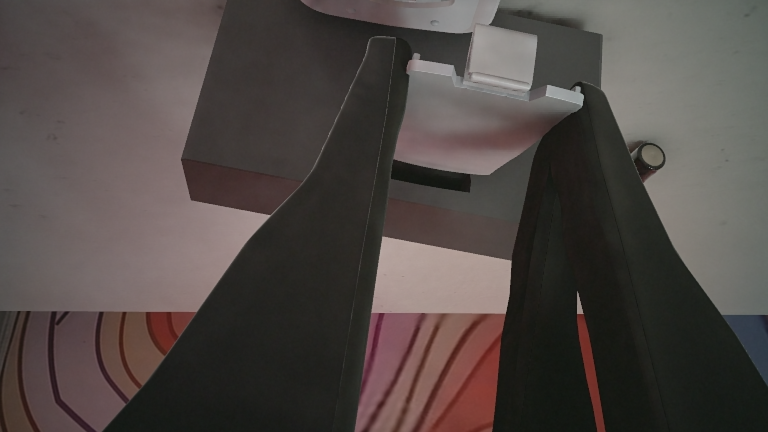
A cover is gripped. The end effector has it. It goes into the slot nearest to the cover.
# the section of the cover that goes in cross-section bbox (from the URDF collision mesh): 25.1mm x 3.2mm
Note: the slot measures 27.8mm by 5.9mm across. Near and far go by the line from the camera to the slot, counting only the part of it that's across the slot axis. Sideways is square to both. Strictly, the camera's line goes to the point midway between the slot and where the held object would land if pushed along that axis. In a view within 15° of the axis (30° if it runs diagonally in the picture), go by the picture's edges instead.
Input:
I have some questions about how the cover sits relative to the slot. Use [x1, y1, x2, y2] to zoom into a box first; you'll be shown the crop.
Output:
[260, 0, 620, 360]
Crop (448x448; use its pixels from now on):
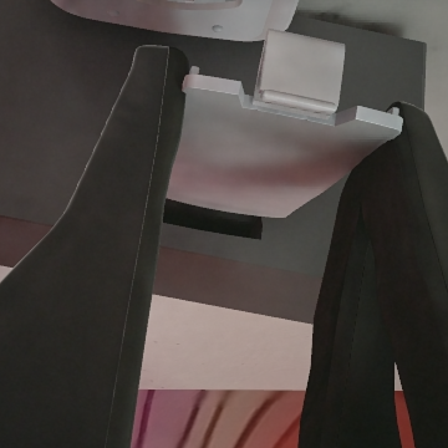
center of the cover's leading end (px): (212, 202)
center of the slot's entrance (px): (188, 213)
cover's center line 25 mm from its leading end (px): (237, 170)
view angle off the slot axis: 28°
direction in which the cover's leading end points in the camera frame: [-0.09, 0.12, 0.99]

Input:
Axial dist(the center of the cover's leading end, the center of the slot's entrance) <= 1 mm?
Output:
no
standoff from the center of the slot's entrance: 8.7 mm
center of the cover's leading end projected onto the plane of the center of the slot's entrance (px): (203, 223)
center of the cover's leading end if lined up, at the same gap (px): (197, 191)

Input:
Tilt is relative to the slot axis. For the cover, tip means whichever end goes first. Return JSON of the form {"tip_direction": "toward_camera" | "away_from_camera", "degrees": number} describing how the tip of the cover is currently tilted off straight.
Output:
{"tip_direction": "away_from_camera", "degrees": 16}

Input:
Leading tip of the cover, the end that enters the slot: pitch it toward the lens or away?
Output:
Toward the lens

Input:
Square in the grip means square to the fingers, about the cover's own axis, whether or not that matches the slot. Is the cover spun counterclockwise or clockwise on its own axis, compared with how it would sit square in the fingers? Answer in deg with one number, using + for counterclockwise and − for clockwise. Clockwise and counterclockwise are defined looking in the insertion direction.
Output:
1

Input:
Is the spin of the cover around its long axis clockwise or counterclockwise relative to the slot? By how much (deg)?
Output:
0°

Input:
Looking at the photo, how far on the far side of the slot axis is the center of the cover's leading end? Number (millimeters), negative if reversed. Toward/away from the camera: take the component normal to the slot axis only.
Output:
-0.9

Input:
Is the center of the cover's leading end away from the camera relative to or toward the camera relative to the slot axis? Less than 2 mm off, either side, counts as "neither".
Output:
neither
